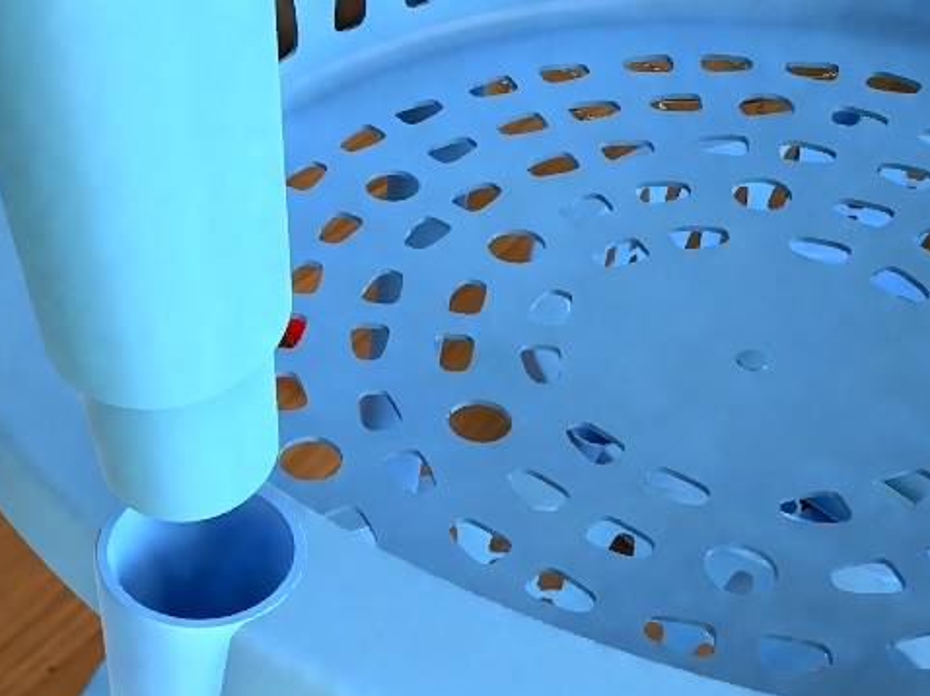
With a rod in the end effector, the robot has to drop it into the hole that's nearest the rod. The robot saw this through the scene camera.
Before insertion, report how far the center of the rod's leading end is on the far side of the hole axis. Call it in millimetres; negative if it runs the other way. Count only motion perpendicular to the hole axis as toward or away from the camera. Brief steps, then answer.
Bottom at (189, 452), hole at (200, 547)
Gap along the axis ≈ 16.2 mm
Pushed straight in, it lands at (191, 566)
Its miss has a component of 18.1 px closer to the camera
Scale that way ≈ 6.99 px/mm
Offset = 18.1 / 6.99 = 2.6 mm
So: -2.6

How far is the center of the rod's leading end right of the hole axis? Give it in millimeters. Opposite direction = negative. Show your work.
Bottom at (189, 452), hole at (200, 547)
Gap along the axis ≈ 16.2 mm
Pushed straight in, it lands at (191, 566)
Its miss has a component of 9.7 px left
Scale that way ≈ 9.44 px/mm
Offset = 9.7 / 9.44 = 1.0 mm
So: -1.0

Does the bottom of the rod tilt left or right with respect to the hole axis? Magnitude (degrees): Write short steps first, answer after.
Bottom at (189, 452)
30 mm back along its center line: (145, 202)
If it were straight, that would be at (184, 166)
The difference has a component of 38.1 px left
At about 12.95 px/mm, that's 38.1 / 12.95 = 2.9 mm
Its back end leans asin(2.9 / 30) = 6° that way, so its bottom points right
So: 6° right

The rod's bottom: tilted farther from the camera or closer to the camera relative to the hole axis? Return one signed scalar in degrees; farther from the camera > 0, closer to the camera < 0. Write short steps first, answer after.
If it were straight, the rod would be seen about 47° from end-on
It's seen about 40° from end-on
Its back end leans 47 - 40 = 7° closer to the camera, so its bottom points farther from the camera
So: +7
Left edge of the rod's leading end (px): (100, 460)
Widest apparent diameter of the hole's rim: 182 px
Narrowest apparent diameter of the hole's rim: 134 px
